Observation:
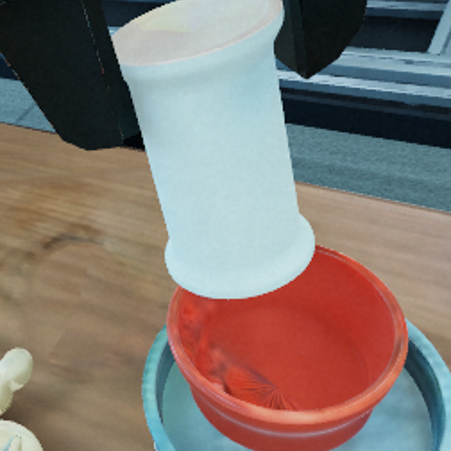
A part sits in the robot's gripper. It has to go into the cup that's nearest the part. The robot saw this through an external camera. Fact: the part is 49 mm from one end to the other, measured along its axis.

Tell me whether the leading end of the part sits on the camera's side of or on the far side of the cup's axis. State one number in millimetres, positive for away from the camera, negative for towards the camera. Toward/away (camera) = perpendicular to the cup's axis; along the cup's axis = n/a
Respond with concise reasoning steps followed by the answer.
Lower end at [238, 251], cup at [280, 318]
Gap along the axis ≈ 14.7 mm
Pushed straight in, it lands at [239, 297]
Its miss has a component of 18.7 px away from the camera
Scale that way ≈ 3.65 px/mm
Offset = 18.7 / 3.65 = 5.1 mm
Final answer: 5.1

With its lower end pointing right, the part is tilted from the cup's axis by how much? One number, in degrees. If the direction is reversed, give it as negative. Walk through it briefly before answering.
Lower end at [238, 251]
30 mm back along its center line: [210, 123]
If it were straight, that would be at [235, 133]
The difference has a component of 26.0 px left
At about 5.84 px/mm, that's 26.0 / 5.84 = 4.5 mm
Its rear end leans asin(4.5 / 30) = 9° that way, so its lower end points right
Final answer: 9

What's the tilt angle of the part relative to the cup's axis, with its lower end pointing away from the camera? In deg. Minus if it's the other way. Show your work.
If it were straight, the part would be seen about 43° from end-on
It's seen about 52° from end-on
Its rear end leans 52 - 43 = 9° away from the camera, so its lower end points towards the camera
Final answer: -9

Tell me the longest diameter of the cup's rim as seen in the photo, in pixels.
219 px

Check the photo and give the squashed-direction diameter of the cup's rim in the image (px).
163 px

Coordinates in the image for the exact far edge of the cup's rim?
[279, 244]

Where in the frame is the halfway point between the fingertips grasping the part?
[202, 98]

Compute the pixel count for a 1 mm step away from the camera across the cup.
3.8
